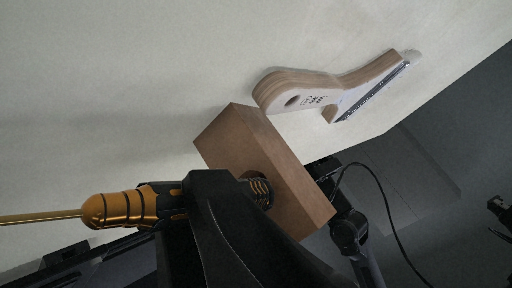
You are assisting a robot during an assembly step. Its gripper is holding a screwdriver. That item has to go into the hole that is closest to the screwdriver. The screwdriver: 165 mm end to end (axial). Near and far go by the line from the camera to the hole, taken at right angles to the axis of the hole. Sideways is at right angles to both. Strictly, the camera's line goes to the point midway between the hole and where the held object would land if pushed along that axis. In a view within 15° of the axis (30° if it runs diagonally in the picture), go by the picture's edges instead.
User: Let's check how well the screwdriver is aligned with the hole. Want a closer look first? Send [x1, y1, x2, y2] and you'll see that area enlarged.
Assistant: [120, 80, 320, 280]
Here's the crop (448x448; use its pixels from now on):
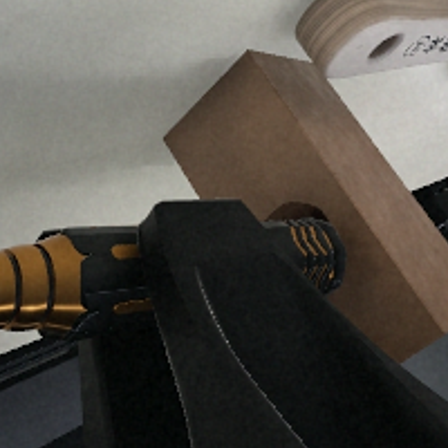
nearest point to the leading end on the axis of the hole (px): [281, 253]
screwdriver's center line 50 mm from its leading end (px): [137, 276]
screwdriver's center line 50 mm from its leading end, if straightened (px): [180, 309]
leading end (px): [316, 258]
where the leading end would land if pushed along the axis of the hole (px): [333, 252]
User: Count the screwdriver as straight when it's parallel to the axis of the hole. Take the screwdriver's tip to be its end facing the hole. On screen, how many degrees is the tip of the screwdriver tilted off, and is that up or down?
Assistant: 9°, down
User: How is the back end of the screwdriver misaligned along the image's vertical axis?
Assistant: Tilted up
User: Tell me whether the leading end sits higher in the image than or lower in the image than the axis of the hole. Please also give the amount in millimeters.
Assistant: lower, 4.0 mm
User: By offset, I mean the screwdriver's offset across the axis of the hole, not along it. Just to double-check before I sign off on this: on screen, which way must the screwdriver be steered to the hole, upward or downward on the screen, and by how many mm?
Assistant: Upward, 4.0 mm
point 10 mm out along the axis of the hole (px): [278, 253]
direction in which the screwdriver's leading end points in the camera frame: [0.66, 0.07, 0.75]
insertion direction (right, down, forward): [0.48, -0.02, 0.88]
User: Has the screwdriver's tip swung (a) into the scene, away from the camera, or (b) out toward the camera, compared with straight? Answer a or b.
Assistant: b
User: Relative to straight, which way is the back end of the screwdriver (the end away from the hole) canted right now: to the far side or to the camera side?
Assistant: Far side
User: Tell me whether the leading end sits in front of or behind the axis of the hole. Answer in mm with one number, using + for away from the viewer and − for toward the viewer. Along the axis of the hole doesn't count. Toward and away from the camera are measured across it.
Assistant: -9.1
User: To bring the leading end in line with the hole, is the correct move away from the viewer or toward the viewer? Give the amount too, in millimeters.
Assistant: away, 9.1 mm
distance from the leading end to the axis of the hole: 9.9 mm
